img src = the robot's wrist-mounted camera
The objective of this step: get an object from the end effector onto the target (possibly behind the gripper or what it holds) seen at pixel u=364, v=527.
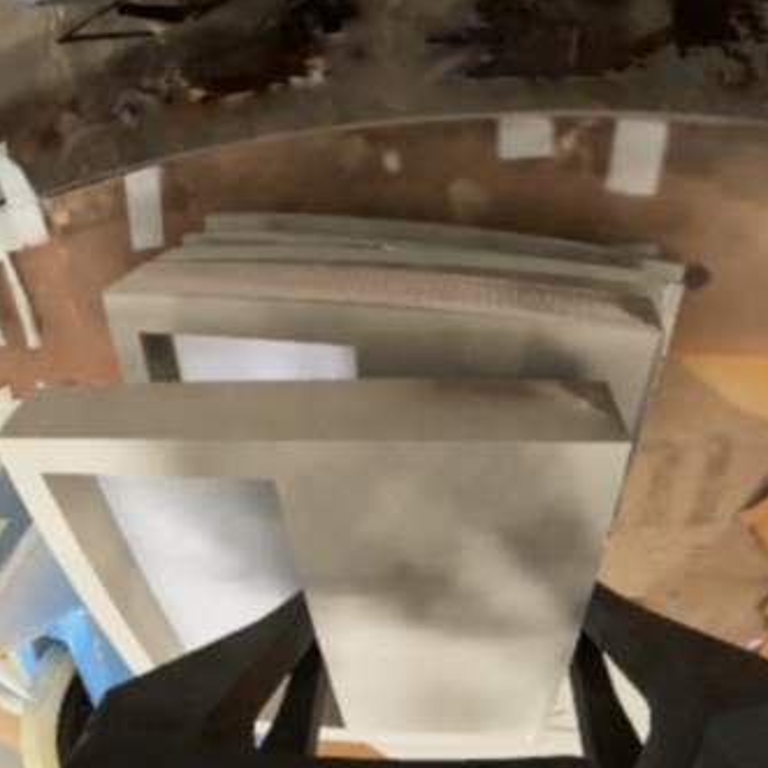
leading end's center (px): [326, 580]
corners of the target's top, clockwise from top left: [99, 291], [669, 334], [559, 678], [207, 622]
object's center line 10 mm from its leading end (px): [320, 612]
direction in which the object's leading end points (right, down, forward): [0.01, -0.61, 0.79]
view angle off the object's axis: 53 degrees
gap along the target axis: 9.6 mm
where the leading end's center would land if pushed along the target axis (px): [335, 553]
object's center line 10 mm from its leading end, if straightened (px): [315, 611]

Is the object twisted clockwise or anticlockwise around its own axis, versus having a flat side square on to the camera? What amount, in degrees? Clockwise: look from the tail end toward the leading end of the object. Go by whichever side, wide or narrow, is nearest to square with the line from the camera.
15 degrees anticlockwise

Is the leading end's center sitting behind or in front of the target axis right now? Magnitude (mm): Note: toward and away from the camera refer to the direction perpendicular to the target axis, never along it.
13.2 mm behind

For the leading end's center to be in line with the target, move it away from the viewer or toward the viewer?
toward

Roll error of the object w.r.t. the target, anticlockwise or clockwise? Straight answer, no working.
anticlockwise

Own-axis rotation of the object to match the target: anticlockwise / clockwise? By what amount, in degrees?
2 degrees clockwise

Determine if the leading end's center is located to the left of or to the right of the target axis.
left
